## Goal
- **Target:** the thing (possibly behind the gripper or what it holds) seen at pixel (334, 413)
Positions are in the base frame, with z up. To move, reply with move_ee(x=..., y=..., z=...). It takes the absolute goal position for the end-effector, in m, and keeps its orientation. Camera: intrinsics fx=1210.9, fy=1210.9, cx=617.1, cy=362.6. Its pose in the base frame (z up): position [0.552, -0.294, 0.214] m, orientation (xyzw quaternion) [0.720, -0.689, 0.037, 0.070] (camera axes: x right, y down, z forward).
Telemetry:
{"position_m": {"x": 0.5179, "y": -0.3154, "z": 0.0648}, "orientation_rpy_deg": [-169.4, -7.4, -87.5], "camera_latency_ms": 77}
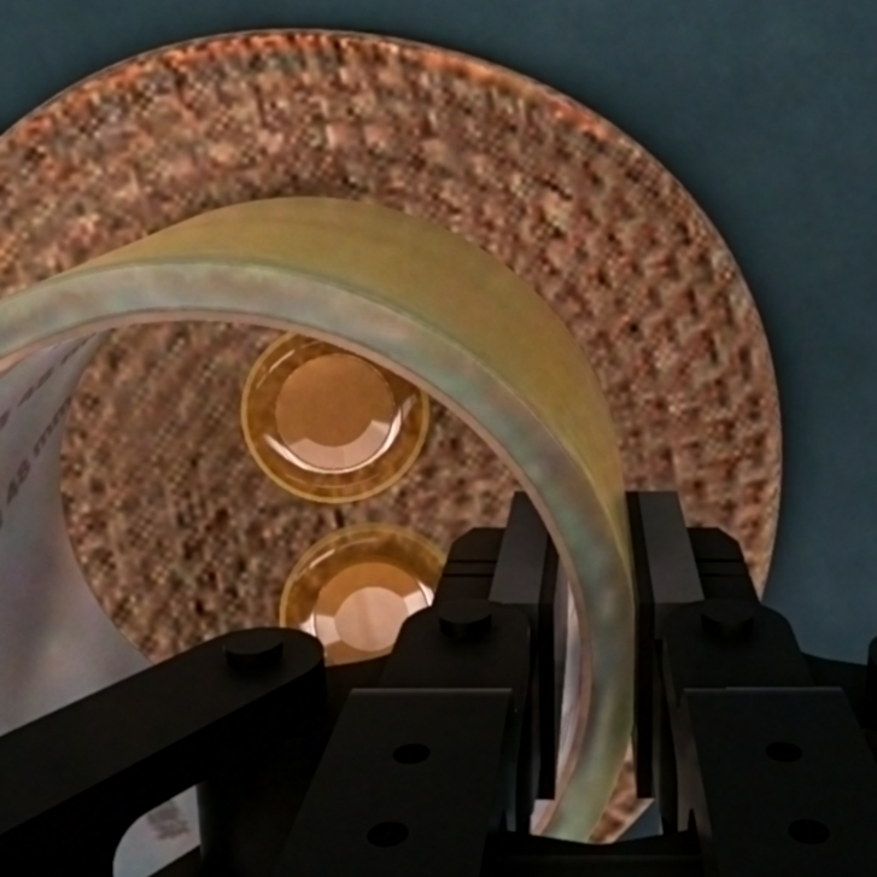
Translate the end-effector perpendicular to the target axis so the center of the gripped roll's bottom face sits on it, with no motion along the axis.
move_ee(x=0.5289, y=-0.3153, z=0.0648)
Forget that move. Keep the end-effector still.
move_ee(x=0.5179, y=-0.3154, z=0.0648)
